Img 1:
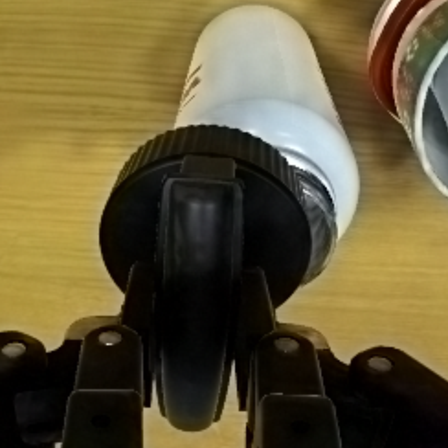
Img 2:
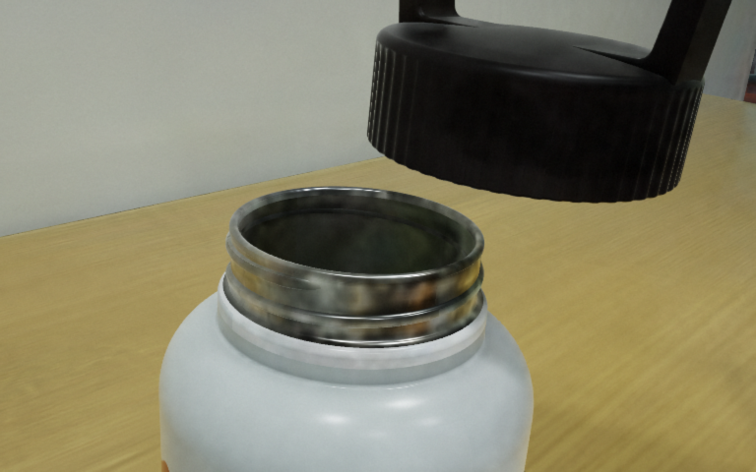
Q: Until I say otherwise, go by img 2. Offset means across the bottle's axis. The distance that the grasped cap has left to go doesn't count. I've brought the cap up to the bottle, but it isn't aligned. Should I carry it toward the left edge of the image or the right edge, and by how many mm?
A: The left edge, 34.1 mm

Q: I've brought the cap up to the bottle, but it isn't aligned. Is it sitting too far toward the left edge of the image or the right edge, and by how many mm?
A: The right edge, 34.1 mm
